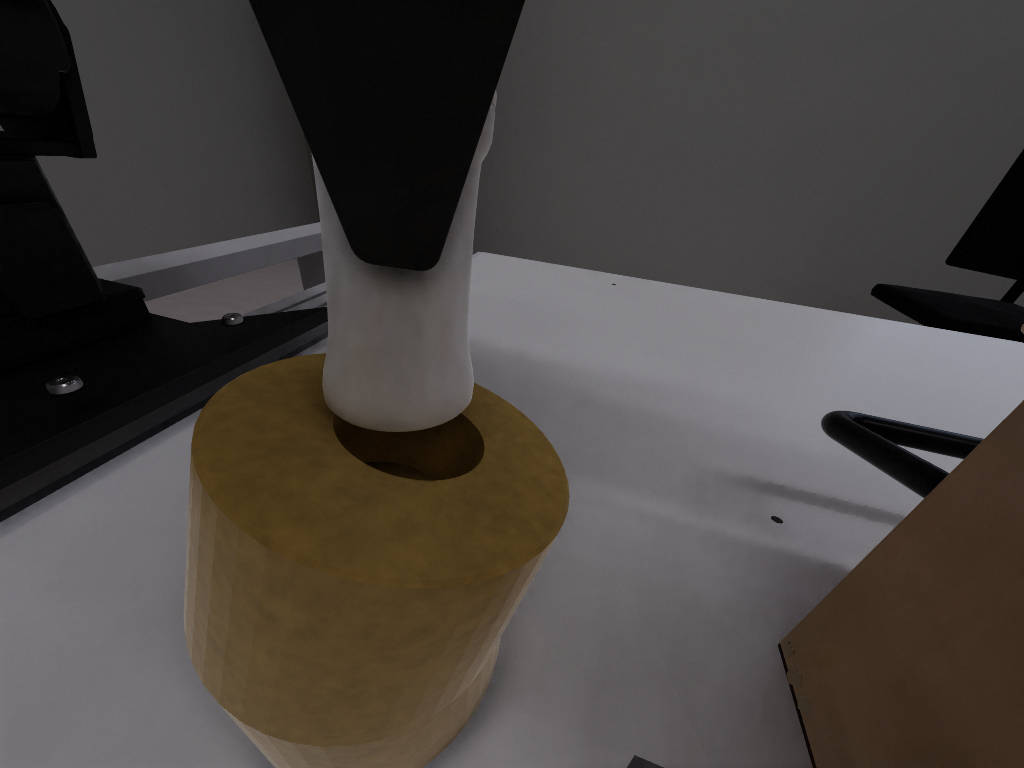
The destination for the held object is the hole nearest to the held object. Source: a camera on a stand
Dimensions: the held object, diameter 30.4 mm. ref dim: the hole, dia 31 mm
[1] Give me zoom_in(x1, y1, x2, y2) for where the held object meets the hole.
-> zoom_in(170, 190, 550, 570)
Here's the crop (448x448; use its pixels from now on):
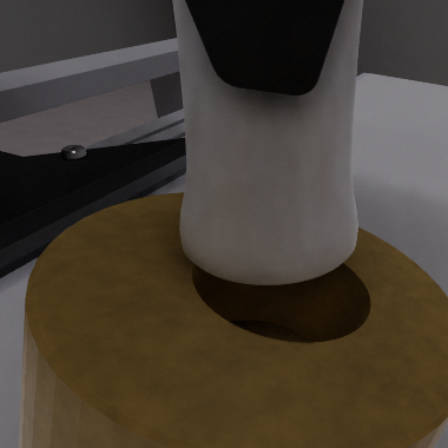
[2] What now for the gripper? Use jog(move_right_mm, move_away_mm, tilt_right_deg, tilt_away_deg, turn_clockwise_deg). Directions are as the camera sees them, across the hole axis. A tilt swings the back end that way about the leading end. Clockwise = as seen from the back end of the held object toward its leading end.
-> jog(4.4, -6.2, 14, 3, 0)
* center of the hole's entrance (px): [287, 281]
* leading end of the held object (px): [273, 241]
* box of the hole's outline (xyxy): [192, 236, 370, 342]
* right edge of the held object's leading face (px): [355, 247]
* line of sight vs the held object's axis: 60°
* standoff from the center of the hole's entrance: 4 mm
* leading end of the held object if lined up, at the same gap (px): [293, 264]
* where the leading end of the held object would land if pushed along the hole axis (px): [268, 258]
